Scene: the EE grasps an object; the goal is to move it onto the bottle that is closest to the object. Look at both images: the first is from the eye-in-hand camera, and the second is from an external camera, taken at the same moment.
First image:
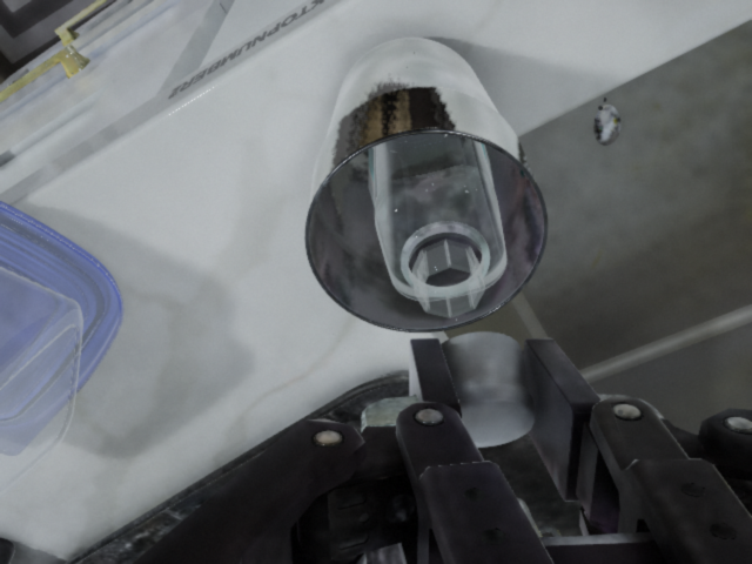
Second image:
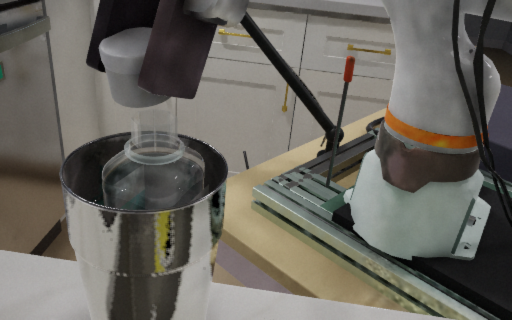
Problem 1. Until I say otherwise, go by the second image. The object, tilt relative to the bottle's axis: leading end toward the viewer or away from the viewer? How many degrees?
away, 10.5 degrees
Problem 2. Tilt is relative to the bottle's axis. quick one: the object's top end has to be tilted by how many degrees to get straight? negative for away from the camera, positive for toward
-10.5°
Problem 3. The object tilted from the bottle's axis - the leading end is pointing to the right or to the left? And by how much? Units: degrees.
right, 9.1 degrees
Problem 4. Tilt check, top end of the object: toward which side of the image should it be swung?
Right
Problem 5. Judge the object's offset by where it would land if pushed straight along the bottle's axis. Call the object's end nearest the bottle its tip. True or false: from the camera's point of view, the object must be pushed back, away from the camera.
True
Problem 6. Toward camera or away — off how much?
10.1 mm toward the camera.
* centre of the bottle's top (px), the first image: (450, 291)
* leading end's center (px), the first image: (475, 357)
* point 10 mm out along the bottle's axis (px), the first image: (454, 316)
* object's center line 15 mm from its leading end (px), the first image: (484, 411)
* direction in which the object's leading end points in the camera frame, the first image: [-0.05, -0.78, 0.63]
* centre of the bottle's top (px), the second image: (154, 117)
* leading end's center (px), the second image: (144, 90)
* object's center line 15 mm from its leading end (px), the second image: (136, 52)
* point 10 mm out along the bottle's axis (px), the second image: (154, 93)
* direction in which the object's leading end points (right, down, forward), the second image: [0.02, 0.76, 0.65]
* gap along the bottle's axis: 0.0148 m
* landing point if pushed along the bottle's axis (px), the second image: (145, 128)
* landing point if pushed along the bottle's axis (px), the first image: (468, 318)
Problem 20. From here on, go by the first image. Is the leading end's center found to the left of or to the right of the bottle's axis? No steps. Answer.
right
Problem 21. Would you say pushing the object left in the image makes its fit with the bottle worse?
No
